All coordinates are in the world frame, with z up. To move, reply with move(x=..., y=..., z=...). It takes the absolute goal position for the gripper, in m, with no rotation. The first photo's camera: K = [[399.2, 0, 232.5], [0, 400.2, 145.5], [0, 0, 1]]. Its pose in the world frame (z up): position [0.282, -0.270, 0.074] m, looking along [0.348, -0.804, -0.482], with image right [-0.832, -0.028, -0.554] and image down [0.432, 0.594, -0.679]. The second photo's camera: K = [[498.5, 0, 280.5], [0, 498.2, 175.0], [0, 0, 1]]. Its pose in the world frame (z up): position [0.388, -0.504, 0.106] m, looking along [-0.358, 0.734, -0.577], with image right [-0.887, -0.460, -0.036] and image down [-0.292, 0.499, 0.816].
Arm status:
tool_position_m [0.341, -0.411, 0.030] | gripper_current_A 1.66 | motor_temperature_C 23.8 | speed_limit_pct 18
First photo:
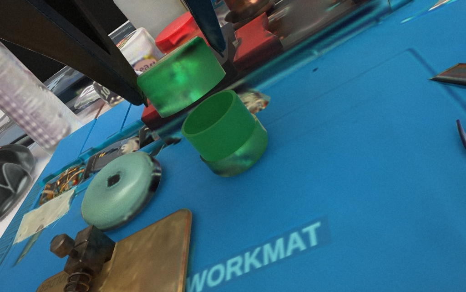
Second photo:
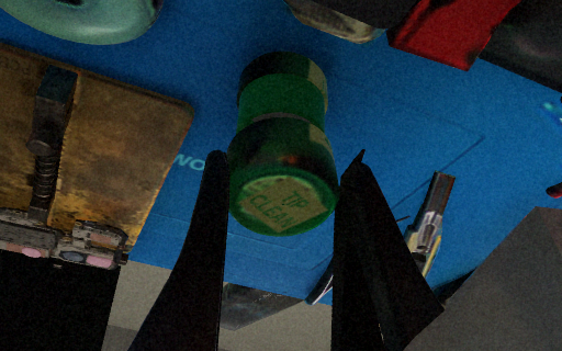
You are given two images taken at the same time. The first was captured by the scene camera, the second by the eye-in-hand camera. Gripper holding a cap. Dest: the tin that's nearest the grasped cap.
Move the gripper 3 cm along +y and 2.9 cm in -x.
move(x=0.312, y=-0.381, z=0.030)
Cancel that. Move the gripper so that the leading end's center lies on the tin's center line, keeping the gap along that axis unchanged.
move(x=0.340, y=-0.409, z=0.030)
